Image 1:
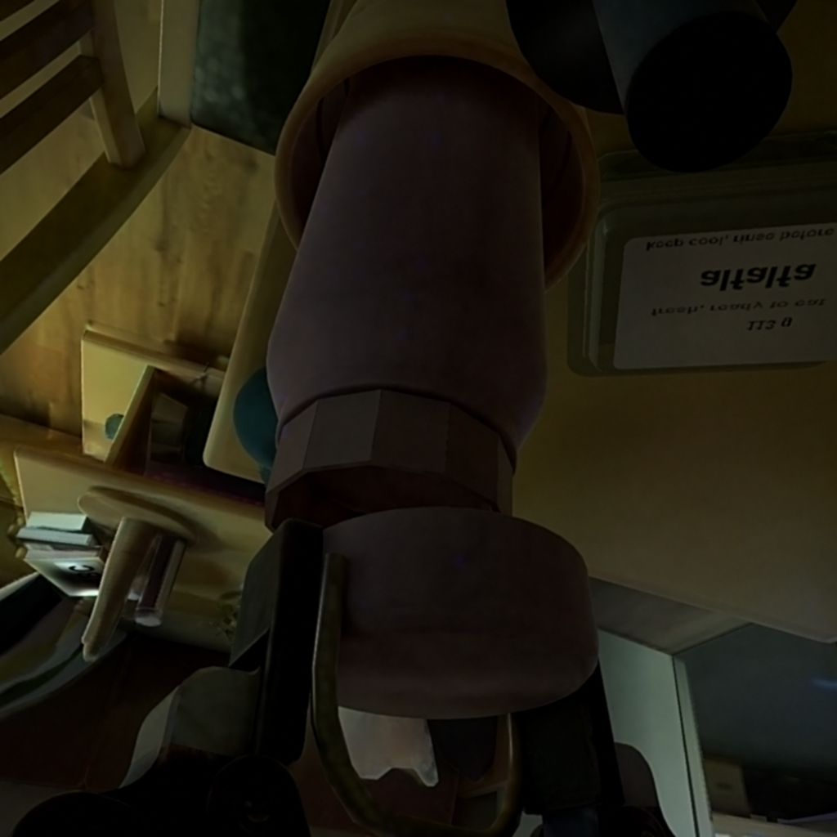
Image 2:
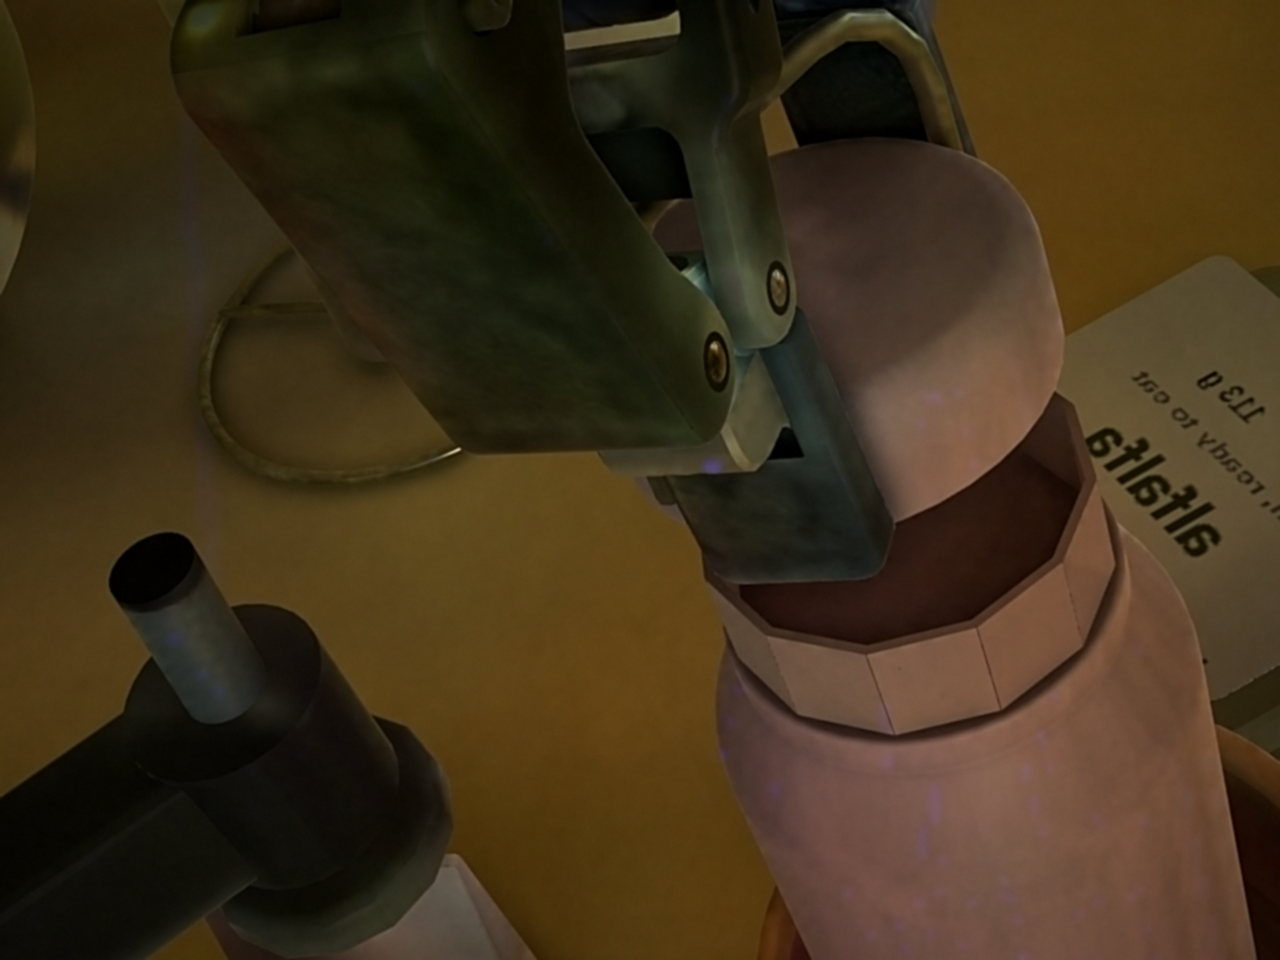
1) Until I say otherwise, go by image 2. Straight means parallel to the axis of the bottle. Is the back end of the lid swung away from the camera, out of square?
Yes
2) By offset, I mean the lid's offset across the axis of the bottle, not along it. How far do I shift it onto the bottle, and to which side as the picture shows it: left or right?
2.0 mm to the right
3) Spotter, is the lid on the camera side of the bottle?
No
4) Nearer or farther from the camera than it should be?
farther
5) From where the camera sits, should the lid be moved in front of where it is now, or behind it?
in front
